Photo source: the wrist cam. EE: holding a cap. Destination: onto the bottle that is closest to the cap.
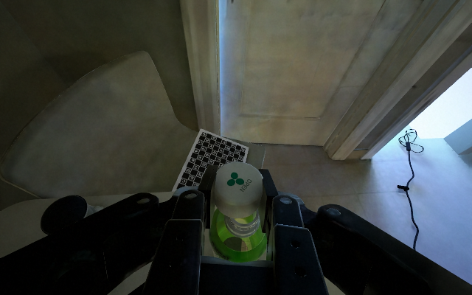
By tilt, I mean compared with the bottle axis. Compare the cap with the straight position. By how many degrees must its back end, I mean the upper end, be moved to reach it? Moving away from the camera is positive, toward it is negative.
-6°
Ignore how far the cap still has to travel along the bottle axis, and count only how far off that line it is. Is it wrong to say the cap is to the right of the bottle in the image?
Yes
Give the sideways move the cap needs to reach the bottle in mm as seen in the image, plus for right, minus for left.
+6.7 mm
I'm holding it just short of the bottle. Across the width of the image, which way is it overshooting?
To the left.
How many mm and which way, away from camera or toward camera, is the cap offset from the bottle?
6.0 mm toward the camera.
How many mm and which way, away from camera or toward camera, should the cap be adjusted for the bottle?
6.0 mm away from the camera.
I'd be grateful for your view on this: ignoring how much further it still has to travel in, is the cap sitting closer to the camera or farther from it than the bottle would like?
closer
